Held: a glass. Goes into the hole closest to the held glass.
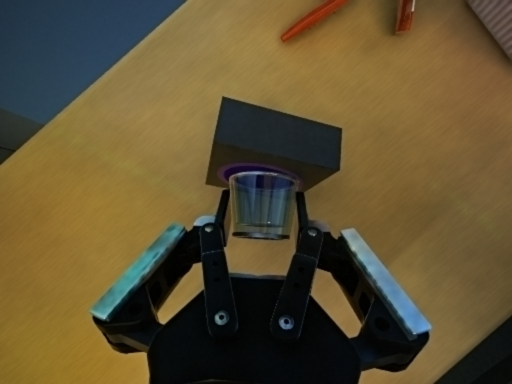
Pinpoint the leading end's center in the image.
(264, 180)
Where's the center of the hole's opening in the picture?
(259, 180)
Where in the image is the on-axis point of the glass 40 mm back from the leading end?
(260, 238)
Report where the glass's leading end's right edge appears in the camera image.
(298, 183)
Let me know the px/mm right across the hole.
1.3
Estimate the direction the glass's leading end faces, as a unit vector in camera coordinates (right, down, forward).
[0.06, -0.98, 0.20]
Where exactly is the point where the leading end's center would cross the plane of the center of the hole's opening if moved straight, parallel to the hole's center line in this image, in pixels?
(264, 176)
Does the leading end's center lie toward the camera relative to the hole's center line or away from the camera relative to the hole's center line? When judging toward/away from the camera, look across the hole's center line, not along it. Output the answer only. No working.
toward
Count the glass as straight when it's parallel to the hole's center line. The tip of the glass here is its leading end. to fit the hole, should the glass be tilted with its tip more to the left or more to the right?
right
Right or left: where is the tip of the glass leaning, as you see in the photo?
left
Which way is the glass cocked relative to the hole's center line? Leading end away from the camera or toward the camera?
toward
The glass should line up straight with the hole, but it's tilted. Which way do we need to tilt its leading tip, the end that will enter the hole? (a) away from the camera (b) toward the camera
a
